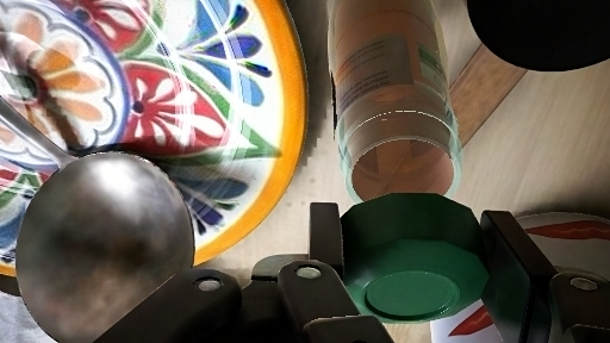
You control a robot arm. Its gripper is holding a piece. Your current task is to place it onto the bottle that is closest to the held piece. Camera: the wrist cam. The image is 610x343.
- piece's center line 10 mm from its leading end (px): (407, 272)
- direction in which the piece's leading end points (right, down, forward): [0.02, -0.74, 0.67]
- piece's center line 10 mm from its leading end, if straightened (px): (407, 270)
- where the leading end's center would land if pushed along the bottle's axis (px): (396, 176)
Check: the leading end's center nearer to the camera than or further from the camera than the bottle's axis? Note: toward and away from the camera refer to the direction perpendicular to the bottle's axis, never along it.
nearer
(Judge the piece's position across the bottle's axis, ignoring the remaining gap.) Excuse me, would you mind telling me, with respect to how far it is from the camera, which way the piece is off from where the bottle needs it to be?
Too near the camera
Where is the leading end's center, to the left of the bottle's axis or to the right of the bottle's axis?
left
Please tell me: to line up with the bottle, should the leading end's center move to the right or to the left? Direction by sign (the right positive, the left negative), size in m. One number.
+0.002
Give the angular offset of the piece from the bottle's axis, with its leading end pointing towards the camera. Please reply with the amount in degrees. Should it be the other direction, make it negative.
+5
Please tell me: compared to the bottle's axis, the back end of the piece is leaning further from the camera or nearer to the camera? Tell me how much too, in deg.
5° further
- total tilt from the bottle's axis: 5°
